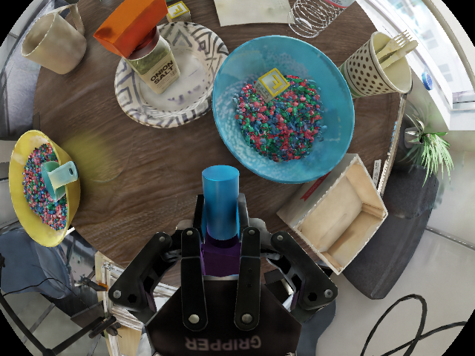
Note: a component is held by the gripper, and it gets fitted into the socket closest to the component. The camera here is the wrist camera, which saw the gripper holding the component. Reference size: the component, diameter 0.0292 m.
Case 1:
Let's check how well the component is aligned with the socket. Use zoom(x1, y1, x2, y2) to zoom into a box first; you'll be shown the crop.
zoom(170, 140, 310, 280)
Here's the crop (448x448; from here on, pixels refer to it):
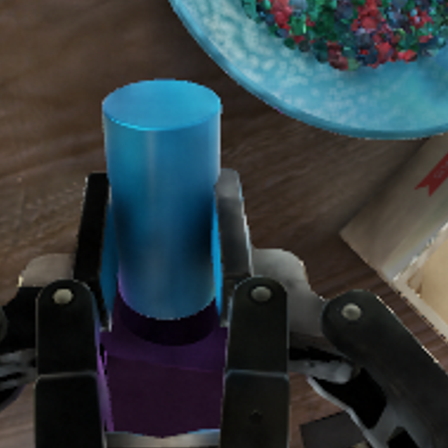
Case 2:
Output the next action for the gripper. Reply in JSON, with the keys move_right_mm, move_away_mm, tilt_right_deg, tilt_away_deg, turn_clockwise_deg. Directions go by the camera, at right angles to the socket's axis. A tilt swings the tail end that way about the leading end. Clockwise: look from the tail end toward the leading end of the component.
{"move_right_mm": 0.9, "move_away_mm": 6.8, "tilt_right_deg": 9, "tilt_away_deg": 5, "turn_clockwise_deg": 0}
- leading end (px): x=168, y=286
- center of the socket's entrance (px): x=167, y=312
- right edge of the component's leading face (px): x=217, y=288
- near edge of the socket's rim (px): x=162, y=345
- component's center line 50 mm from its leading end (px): x=162, y=136
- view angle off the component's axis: 48°
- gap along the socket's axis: 15.8 mm
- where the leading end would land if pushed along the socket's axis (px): x=162, y=325
